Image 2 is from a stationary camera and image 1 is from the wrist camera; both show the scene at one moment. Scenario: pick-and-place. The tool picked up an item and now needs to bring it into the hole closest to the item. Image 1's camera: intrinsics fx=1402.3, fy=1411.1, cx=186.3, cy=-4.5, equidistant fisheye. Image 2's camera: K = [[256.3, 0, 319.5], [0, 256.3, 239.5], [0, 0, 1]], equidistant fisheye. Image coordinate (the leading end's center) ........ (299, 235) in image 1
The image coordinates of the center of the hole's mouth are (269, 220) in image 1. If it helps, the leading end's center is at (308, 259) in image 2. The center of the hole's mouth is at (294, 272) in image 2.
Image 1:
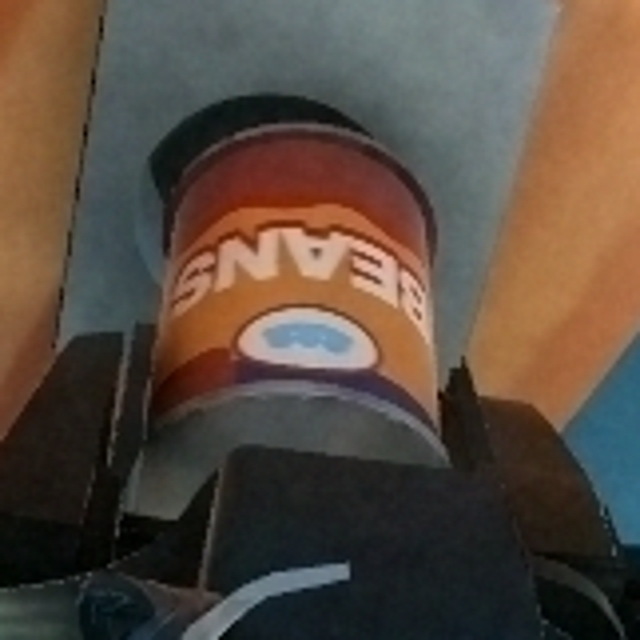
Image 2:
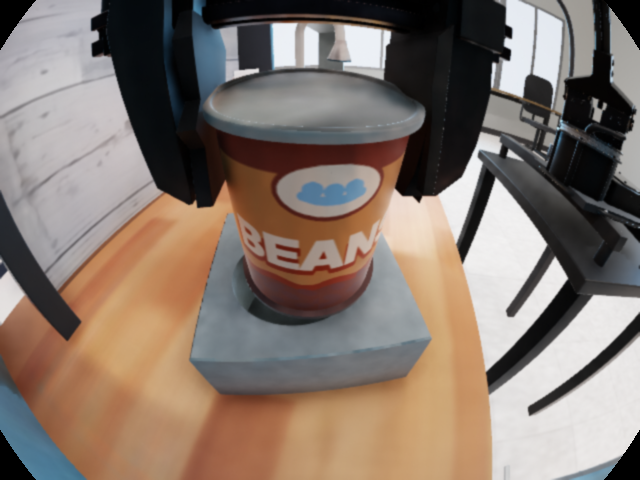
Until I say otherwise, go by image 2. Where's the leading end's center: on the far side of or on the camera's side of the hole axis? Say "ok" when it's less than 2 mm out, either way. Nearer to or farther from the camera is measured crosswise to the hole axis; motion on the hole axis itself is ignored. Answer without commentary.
ok
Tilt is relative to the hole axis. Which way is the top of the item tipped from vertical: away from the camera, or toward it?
toward
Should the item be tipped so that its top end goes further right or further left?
left
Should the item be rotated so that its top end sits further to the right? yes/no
no
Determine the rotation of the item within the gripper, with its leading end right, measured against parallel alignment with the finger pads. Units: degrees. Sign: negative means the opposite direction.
0
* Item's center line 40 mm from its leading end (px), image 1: (292, 413)
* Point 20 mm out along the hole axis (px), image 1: (265, 279)
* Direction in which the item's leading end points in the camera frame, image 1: [0.09, -0.50, 0.86]
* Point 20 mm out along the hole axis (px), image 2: (291, 225)
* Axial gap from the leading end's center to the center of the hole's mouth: 4.9 mm
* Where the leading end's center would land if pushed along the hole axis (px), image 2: (308, 269)
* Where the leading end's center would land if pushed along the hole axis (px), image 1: (299, 221)
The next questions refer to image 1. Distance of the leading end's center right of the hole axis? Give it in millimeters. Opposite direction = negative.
5.1
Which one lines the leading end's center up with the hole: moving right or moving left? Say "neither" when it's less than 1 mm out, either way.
Left
